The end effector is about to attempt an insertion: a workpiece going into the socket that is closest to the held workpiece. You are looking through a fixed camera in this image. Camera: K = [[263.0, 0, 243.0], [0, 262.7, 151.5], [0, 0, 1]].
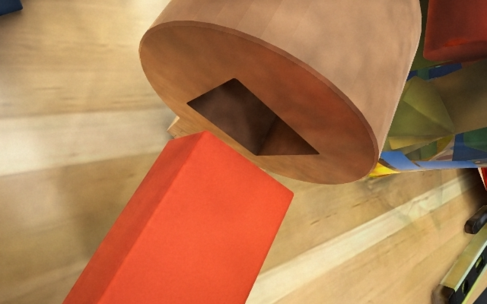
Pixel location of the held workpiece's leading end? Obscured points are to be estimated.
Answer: [227, 163]
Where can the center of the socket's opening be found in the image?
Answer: [247, 126]
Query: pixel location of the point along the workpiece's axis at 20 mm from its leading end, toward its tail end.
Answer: [199, 215]
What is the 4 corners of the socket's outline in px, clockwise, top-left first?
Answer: [185, 103], [234, 77], [321, 154], [255, 155]
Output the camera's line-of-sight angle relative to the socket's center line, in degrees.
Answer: 68
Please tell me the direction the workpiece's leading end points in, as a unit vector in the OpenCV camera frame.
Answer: [0.45, -0.84, 0.30]
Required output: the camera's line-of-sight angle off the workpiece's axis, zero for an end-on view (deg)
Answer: 77
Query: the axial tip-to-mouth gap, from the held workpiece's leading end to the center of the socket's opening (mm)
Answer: 15.8
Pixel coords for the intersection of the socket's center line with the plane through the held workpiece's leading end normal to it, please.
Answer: [228, 163]
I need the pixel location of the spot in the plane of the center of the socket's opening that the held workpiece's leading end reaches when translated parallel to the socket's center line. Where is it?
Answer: [247, 127]
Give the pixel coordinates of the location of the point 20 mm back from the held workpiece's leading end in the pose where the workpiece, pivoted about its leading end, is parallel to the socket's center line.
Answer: [199, 215]
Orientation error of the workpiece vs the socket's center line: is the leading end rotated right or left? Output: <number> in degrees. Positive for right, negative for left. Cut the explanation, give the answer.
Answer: 0
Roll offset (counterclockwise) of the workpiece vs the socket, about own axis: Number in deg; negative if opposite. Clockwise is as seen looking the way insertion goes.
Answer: +1
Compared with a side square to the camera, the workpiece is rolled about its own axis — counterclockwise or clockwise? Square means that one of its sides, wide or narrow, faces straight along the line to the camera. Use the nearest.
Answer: clockwise
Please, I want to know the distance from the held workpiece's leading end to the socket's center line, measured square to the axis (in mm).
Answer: 0.9
